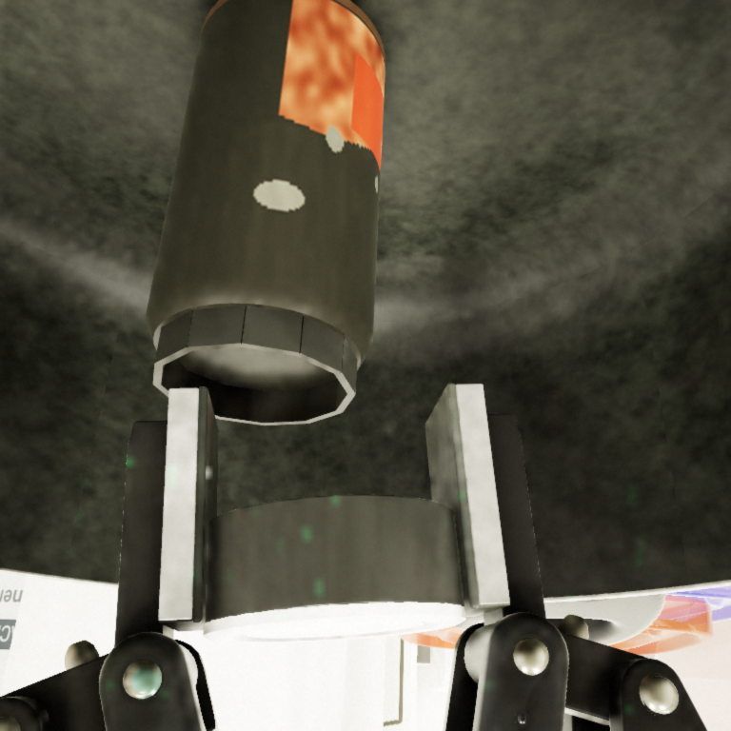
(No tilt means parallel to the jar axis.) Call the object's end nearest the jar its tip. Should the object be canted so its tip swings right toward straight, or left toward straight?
Right

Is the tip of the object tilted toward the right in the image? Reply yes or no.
no

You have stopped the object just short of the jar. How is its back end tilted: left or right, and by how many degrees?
Right, 6°

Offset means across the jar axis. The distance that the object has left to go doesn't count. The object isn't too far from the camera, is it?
Yes, it is.

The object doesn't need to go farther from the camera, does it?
No, it doesn't.

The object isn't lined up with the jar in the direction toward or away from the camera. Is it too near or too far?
Too far

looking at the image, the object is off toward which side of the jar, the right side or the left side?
the right side
